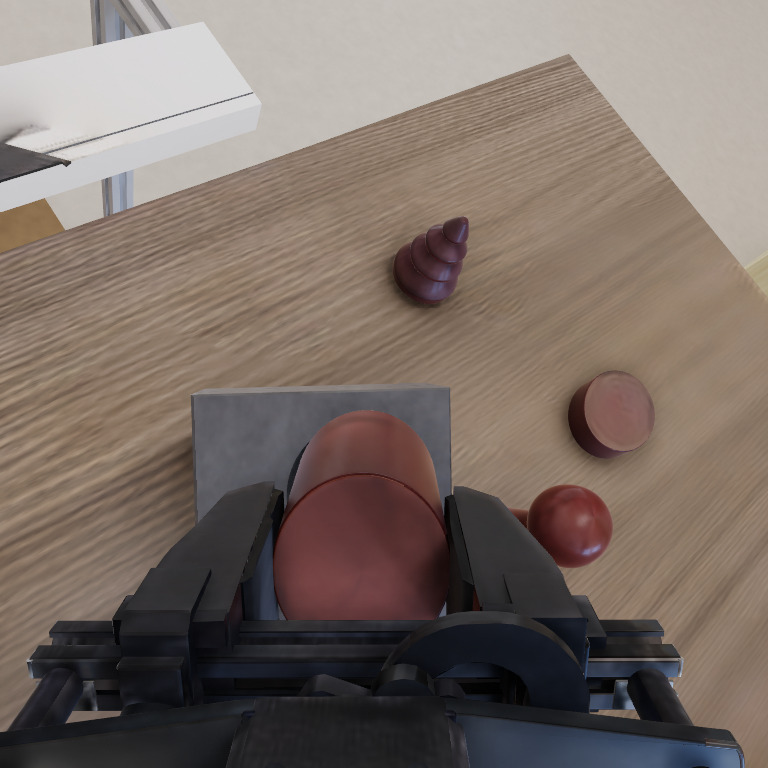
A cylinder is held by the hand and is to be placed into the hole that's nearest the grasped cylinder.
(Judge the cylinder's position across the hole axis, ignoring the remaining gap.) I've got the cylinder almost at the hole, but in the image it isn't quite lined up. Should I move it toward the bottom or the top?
bottom
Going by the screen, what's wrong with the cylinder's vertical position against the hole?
It's high
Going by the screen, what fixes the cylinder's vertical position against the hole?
Bring it lower
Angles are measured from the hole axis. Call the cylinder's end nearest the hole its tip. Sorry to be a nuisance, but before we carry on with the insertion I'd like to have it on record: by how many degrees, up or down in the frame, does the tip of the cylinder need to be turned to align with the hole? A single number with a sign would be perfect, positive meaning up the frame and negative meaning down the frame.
-13°
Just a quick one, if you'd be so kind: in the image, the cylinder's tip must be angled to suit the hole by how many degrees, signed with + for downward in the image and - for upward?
+13°
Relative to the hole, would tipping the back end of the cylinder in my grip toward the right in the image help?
Yes
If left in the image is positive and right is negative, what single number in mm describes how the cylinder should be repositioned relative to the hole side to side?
+2 mm
